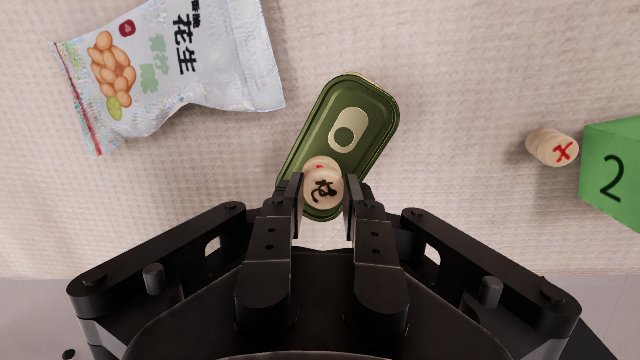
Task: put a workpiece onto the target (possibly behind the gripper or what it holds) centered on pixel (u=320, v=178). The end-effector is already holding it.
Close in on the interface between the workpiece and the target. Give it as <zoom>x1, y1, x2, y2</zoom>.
<zoom>290, 140, 390, 240</zoom>
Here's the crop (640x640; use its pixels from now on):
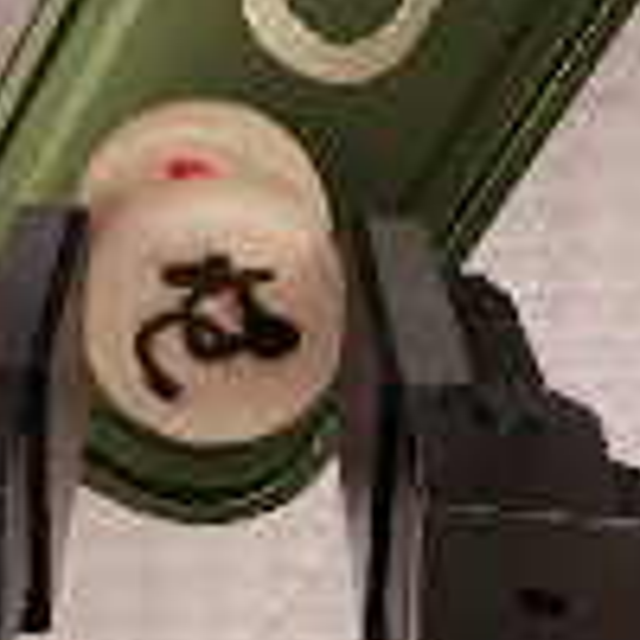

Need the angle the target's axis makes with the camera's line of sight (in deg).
23

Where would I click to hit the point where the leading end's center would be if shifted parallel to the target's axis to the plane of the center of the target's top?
[217, 280]

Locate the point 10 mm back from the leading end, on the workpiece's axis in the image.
[214, 331]

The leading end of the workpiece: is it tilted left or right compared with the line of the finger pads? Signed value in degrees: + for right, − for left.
0

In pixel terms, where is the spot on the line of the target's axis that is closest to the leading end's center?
[191, 254]

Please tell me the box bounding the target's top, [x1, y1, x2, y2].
[74, 128, 318, 355]

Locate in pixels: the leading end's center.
[215, 288]

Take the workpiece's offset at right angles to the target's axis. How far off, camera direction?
2.6 mm too far from the camera.

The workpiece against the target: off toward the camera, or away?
away

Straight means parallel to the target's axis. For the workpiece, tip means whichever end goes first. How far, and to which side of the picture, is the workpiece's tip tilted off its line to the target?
6° to the left

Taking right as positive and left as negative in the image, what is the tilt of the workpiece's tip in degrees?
-6°

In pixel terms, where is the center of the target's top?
[194, 246]

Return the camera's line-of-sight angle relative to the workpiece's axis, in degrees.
22

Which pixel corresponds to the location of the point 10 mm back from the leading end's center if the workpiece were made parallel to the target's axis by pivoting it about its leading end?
[202, 333]

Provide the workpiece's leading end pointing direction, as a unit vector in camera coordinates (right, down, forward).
[0.02, -0.36, 0.93]

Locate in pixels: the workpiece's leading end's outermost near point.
[250, 174]

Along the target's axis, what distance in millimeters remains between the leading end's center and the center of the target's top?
2.0 mm
